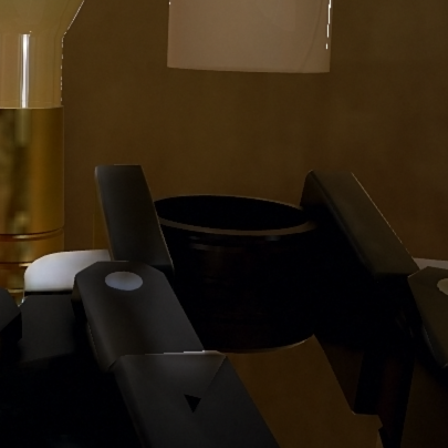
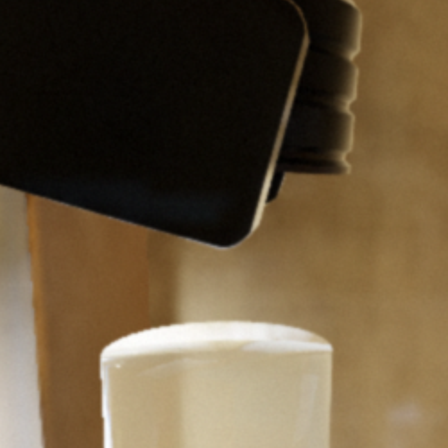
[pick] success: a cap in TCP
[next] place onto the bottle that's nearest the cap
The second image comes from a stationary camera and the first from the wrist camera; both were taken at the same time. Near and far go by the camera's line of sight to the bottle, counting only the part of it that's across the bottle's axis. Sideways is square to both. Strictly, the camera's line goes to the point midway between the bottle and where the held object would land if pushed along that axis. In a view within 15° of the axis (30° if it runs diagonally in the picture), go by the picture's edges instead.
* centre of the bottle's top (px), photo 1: (247, 68)
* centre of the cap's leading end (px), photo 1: (227, 211)
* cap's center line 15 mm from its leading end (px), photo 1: (222, 303)
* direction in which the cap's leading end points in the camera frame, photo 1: [0.03, -0.99, -0.14]
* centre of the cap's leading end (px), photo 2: (209, 157)
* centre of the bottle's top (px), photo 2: (223, 349)
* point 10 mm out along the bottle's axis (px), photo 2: (223, 267)
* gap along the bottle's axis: 22 mm
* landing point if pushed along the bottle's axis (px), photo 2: (211, 355)
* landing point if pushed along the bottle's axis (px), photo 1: (233, 68)
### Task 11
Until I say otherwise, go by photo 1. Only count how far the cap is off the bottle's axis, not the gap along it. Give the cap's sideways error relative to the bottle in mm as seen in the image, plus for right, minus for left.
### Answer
-2 mm
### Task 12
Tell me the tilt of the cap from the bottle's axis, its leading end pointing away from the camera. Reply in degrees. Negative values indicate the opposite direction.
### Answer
-2
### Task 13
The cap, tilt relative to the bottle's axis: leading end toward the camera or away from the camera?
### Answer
toward
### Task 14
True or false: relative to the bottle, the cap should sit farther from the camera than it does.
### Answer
True
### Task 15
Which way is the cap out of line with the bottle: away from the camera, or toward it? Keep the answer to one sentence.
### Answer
It is out of line toward the camera.
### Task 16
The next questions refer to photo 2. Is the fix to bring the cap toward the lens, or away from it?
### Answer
Away from the lens, 2 mm.
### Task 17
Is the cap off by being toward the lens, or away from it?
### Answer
Toward the lens, 2 mm.
